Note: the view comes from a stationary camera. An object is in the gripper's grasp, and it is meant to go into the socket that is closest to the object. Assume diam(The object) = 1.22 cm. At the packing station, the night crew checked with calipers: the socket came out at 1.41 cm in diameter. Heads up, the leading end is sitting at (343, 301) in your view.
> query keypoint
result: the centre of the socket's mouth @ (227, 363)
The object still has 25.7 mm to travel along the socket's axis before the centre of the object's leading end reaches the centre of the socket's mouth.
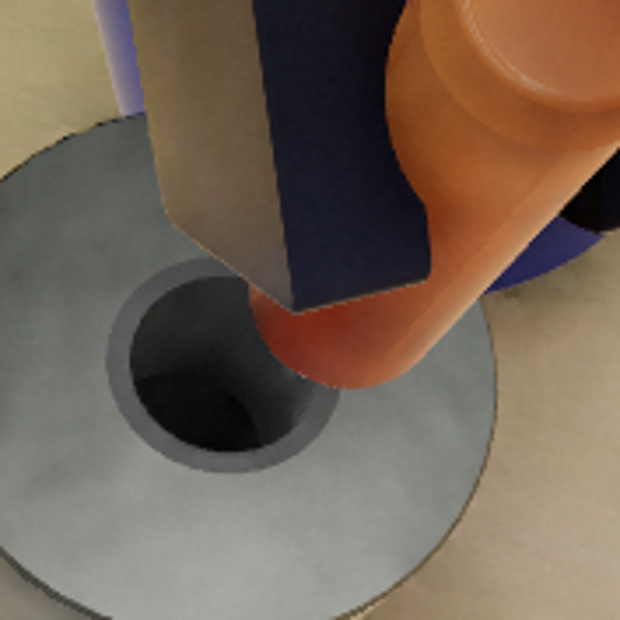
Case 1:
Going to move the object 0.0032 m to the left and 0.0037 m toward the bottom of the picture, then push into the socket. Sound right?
Not yet. That move goes the wrong way. Shift the object 0.0032 m to the left and 0.0037 m toward the top of the picture. Then guide it straight in.

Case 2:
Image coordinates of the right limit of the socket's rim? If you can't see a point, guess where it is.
(321, 376)

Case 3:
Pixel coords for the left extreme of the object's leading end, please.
(247, 285)

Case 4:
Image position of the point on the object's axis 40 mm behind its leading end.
(550, 24)

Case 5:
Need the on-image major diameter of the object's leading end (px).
193 px

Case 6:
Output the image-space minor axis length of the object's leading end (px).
174 px

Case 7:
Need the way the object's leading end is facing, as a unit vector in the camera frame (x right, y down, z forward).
[-0.44, 0.31, 0.84]

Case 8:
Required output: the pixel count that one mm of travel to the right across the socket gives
13.6

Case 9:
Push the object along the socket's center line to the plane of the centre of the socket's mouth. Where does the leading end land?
(264, 415)

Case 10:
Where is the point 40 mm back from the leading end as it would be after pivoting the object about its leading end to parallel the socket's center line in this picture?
(544, 11)

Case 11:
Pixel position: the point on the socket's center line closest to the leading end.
(299, 240)
